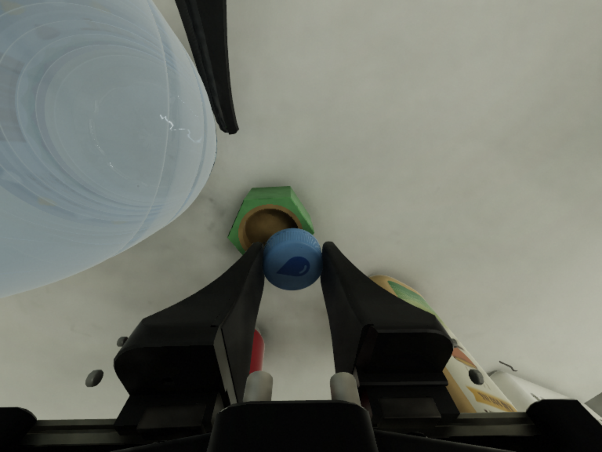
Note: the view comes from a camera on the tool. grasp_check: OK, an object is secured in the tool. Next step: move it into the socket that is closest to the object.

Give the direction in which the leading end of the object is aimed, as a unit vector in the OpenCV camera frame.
[-0.06, -0.43, 0.90]
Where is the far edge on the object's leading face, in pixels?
(290, 276)
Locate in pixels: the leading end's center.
(292, 253)
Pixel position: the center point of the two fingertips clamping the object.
(292, 255)
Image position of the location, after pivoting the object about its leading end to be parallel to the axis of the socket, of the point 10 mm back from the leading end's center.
(292, 263)
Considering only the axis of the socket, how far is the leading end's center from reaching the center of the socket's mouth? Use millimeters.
9.1 mm
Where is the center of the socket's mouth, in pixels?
(271, 235)
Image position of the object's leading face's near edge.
(294, 227)
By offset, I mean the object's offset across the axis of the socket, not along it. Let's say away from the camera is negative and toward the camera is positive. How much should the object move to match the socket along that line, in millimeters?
+6.1 mm
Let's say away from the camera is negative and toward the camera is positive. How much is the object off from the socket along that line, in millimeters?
-6.1 mm
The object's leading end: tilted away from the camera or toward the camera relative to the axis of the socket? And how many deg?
Toward, 3°
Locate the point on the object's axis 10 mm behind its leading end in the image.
(292, 264)
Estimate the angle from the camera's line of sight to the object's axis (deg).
33°
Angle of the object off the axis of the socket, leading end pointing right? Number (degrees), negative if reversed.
-1
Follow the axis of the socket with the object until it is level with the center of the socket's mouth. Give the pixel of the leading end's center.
(292, 245)
